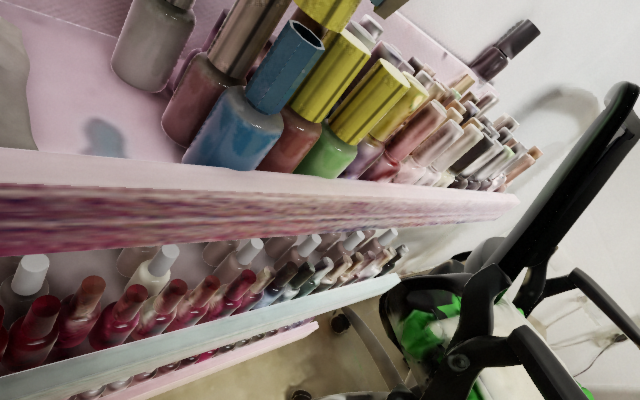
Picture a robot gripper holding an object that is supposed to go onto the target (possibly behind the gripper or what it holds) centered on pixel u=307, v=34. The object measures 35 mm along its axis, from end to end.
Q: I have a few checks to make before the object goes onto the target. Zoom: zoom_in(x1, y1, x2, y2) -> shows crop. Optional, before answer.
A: zoom_in(250, 0, 370, 120)
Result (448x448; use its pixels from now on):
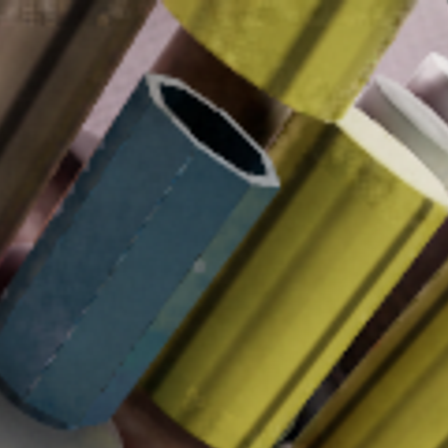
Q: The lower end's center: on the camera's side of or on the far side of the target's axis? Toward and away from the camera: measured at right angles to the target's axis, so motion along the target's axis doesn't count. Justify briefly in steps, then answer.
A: Lower end at [247, 49], target at [214, 130]
Gap along the axis ≈ 8.2 mm
Pushed straight on, it lands at [195, 125]
Its miss has a component of 8.0 px towards the camera
Scale that way ≈ 2.73 px/mm
Offset = 8.0 / 2.73 = 2.9 mm
Answer: Camera's side
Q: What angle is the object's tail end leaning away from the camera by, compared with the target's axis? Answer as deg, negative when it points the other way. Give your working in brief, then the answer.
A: If it were straight, the object would be seen about 79° from end-on
It's seen about 79° from end-on
Its tail end leans 79 - 79 = 0°
Answer: 0
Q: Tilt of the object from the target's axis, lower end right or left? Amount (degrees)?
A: 3° right
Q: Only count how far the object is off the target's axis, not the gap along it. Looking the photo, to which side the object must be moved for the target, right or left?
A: Right
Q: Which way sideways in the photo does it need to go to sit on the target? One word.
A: right
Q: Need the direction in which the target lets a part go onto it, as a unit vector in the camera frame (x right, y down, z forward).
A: [-0.60, 0.61, 0.52]
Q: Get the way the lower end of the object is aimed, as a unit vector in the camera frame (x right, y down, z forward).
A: [-0.55, 0.64, 0.53]
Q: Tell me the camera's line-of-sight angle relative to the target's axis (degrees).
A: 76
